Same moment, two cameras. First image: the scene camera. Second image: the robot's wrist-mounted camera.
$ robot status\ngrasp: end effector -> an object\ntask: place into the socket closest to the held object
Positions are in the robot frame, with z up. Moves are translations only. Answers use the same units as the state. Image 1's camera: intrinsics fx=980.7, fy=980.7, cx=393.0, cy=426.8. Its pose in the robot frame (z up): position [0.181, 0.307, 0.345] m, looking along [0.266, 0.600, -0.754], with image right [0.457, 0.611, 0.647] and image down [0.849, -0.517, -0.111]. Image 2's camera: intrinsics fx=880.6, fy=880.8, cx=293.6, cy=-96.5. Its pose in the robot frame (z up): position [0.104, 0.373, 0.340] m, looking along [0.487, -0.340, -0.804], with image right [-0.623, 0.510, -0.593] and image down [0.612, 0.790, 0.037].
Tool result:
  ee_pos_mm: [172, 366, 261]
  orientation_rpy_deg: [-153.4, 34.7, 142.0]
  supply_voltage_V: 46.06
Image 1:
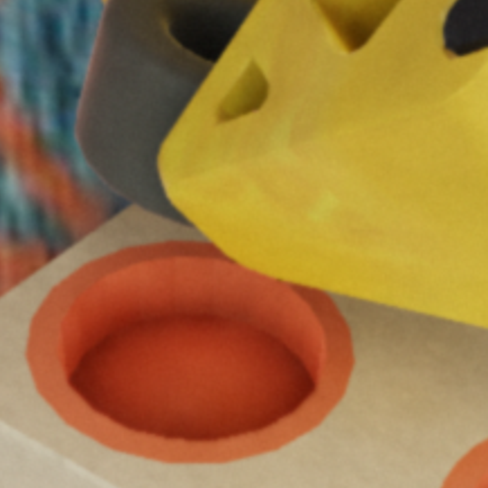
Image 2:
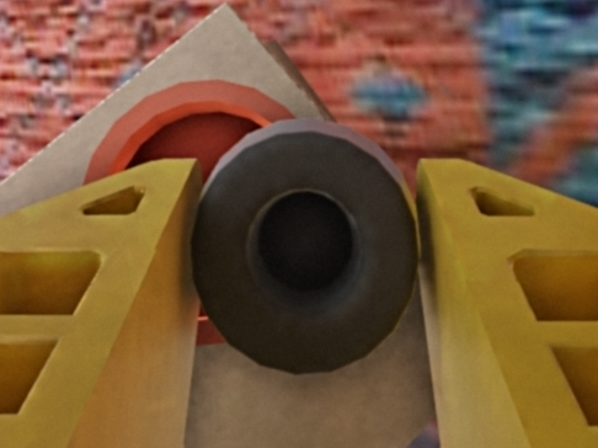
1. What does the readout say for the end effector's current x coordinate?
172 mm
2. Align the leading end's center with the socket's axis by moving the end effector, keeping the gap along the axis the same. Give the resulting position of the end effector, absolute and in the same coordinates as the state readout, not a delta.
[179, 356, 267]
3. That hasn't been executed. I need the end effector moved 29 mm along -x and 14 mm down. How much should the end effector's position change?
[-29, 0, -14]
